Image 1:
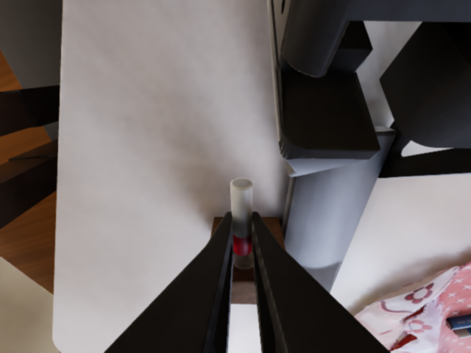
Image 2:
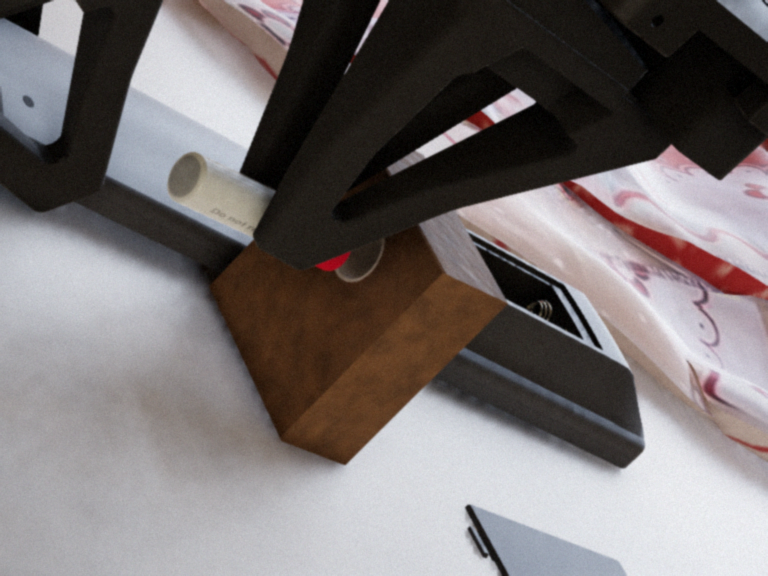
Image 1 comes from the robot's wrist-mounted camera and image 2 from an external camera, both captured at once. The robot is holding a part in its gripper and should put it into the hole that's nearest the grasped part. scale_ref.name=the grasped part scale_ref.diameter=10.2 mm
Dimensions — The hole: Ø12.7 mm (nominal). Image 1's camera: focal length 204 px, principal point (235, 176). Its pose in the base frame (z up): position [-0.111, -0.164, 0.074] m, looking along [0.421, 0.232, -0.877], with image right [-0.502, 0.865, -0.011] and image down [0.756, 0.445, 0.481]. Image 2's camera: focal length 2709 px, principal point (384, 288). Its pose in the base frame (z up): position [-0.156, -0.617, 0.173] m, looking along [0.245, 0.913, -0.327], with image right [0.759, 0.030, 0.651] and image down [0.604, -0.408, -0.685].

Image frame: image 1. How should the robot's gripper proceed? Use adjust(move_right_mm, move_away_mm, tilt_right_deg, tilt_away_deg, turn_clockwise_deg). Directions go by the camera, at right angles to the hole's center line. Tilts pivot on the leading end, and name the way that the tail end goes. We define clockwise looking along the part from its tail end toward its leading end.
adjust(0.7, -1.5, 0, 0, 0)
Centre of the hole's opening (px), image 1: (244, 258)
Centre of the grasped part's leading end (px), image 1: (242, 250)
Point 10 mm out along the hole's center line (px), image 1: (243, 245)
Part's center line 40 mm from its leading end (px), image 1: (241, 190)
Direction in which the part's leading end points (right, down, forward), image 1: [0.03, 0.87, 0.49]
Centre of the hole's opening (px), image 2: (358, 249)
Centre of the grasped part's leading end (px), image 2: (339, 249)
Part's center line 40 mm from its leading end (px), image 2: (199, 183)
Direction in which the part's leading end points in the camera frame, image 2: [0.65, 0.30, 0.69]
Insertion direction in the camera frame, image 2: [0.66, 0.30, 0.69]
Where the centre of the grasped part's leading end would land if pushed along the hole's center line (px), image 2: (354, 256)
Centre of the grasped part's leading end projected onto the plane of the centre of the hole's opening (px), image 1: (242, 256)
